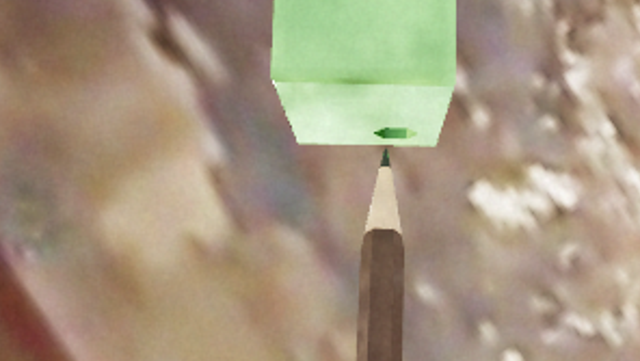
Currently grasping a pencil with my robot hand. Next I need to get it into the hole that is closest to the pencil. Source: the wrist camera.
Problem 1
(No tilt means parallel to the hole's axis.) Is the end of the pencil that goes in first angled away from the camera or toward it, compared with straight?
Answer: away
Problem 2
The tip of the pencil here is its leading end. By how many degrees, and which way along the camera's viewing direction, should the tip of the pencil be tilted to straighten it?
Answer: 13° toward the camera
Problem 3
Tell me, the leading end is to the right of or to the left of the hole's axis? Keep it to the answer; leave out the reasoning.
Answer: Left
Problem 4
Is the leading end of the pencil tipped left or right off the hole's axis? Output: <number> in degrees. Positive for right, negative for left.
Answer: +1
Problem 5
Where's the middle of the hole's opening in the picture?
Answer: (395, 133)
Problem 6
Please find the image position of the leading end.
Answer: (385, 148)
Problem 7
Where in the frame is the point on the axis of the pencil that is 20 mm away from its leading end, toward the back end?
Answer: (382, 256)
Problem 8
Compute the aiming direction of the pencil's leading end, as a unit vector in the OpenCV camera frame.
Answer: [0.02, -0.92, 0.40]
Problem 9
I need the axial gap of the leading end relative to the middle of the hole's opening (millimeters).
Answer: 3.3 mm
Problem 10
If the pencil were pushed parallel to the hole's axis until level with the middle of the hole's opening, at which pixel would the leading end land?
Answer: (386, 130)
